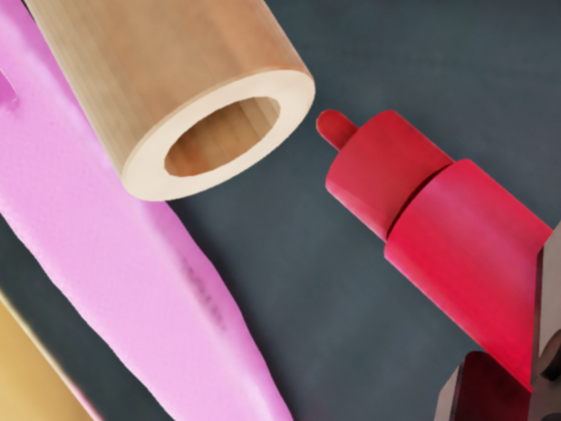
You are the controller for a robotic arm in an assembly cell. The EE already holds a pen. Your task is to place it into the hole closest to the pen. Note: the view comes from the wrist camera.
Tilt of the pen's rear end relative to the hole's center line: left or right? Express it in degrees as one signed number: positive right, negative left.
15
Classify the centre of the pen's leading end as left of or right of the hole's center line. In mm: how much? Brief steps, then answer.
Leading end at [320, 115], hole at [223, 137]
Gap along the axis ≈ 0.6 mm
Pushed straight in, it lands at [318, 111]
Its miss has a component of 94.6 px right
Scale that way ≈ 6.94 px/mm
Offset = 94.6 / 6.94 = 13.6 mm
Answer: 13.6 mm right
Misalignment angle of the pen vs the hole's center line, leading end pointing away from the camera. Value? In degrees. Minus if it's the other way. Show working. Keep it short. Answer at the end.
If it were straight, the pen would be seen about 68° from end-on
It's seen about 67° from end-on
Its rear end leans 68 - 67 = 1° toward the camera, so its leading end points away from the camera
Answer: 1
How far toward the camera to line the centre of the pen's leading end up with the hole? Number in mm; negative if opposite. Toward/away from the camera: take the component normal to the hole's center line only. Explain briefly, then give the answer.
Leading end at [320, 115], hole at [223, 137]
Gap along the axis ≈ 0.6 mm
Pushed straight in, it lands at [318, 111]
Its miss has a component of 28.4 px away from the camera
Scale that way ≈ 2.67 px/mm
Offset = 28.4 / 2.67 = 10.6 mm
Answer: 10.6
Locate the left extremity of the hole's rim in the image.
[166, 172]
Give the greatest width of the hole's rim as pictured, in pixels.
131
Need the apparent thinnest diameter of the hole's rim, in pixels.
51
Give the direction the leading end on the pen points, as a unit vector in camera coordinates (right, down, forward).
[-0.72, -0.57, 0.39]
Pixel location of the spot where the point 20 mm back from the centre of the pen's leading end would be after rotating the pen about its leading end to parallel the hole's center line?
[389, 224]
